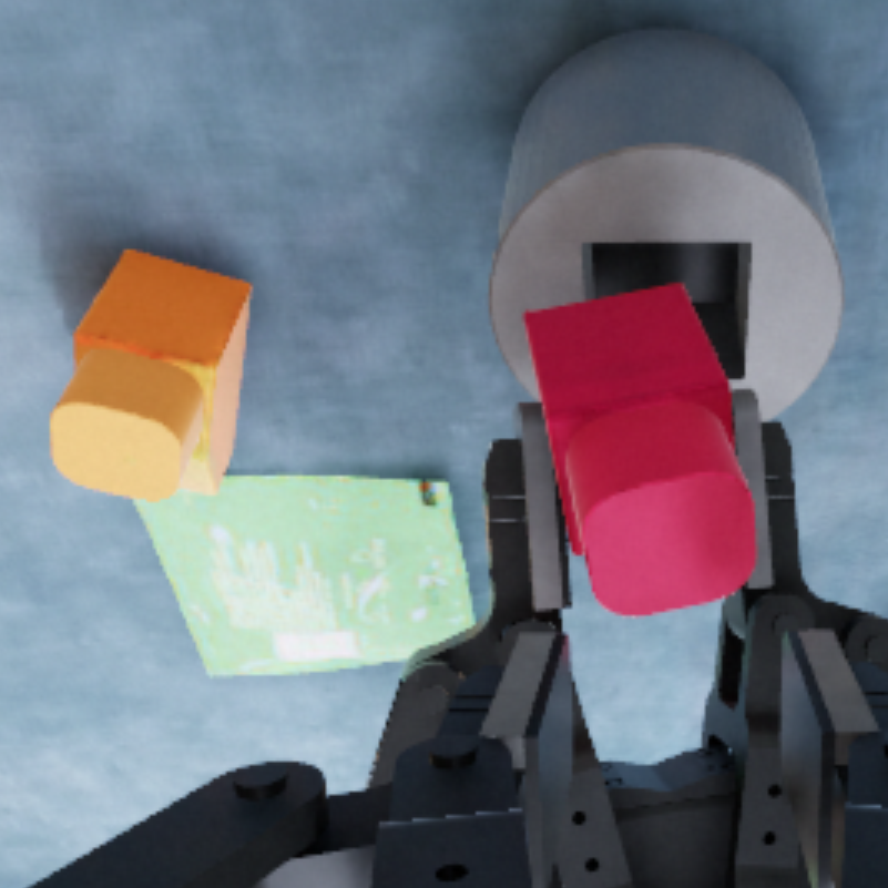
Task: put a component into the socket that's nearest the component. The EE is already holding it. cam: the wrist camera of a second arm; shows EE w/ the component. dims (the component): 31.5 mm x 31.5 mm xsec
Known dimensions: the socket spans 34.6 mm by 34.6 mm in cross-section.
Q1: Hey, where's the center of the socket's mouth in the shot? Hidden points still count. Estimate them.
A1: (667,315)
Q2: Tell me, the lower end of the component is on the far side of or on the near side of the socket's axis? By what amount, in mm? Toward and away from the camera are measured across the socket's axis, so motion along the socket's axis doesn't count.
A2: 0 mm
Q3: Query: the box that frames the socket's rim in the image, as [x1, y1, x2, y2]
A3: [580, 241, 752, 381]
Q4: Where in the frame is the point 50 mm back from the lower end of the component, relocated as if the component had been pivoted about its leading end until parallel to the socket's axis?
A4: (607,544)
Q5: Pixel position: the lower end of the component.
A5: (613,366)
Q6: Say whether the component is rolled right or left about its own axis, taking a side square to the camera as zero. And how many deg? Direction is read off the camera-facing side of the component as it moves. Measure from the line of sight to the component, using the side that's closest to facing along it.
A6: Right, 9°
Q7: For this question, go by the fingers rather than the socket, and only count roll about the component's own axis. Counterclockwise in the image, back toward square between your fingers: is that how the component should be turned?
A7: No
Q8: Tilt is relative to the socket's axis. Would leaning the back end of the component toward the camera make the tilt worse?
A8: Yes
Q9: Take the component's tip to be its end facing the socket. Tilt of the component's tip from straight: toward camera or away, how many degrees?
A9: Away, 6°
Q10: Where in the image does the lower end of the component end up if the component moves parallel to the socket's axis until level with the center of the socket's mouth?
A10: (615,313)
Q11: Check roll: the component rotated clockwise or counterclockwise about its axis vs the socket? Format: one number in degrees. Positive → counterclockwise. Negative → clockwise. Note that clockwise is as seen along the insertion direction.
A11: 4
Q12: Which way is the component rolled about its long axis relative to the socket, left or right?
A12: Left
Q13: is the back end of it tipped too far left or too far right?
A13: right
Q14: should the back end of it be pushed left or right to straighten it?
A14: left
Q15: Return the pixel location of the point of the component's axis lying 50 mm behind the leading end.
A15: (663,519)
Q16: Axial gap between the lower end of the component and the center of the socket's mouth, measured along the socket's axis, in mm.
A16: 19 mm
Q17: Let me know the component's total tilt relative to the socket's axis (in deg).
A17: 12°
